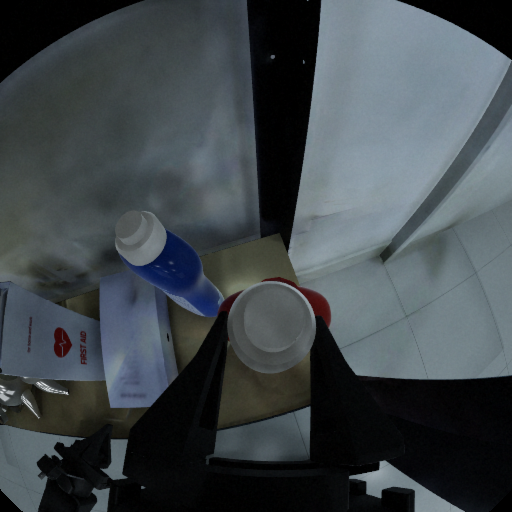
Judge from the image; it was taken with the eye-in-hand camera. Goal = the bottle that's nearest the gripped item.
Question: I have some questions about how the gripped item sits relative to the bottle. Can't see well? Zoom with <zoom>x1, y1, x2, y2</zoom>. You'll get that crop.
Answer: <zoom>120, 230, 310, 420</zoom>
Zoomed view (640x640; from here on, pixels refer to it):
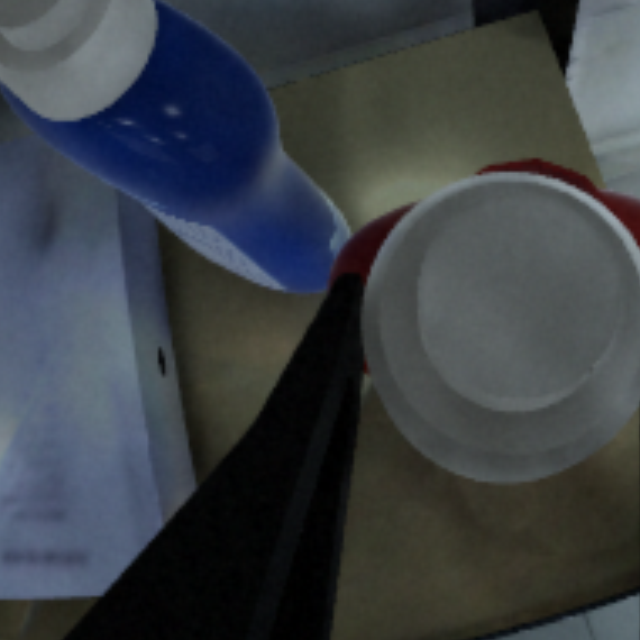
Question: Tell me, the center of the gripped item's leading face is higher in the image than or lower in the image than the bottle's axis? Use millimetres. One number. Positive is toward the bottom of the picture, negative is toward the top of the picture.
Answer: 20.6
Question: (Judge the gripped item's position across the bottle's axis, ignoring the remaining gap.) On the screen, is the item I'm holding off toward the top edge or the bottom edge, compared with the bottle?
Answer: bottom
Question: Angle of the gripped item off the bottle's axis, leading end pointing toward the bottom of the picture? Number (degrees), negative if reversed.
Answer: 4
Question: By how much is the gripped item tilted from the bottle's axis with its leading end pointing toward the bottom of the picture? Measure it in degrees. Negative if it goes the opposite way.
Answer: 4
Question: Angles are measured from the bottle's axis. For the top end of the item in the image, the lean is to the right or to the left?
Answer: right
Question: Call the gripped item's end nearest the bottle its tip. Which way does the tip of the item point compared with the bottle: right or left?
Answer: Left
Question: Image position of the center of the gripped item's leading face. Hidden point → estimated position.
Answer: (505, 342)
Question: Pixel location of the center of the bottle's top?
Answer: (527, 253)
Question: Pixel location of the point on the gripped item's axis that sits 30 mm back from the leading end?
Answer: (516, 298)
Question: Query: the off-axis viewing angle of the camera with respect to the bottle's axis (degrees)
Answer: 13°
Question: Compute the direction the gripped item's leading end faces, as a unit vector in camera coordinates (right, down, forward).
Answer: [0.01, 0.49, 0.87]
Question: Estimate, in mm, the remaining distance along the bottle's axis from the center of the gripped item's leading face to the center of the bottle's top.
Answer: Hard to tell from nearly end-on: about 14 to 31 mm. A look from the side would settle it.
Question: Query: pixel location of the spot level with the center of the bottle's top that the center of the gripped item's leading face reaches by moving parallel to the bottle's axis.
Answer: (503, 355)
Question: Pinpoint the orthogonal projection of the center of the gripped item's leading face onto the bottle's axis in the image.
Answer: (533, 222)
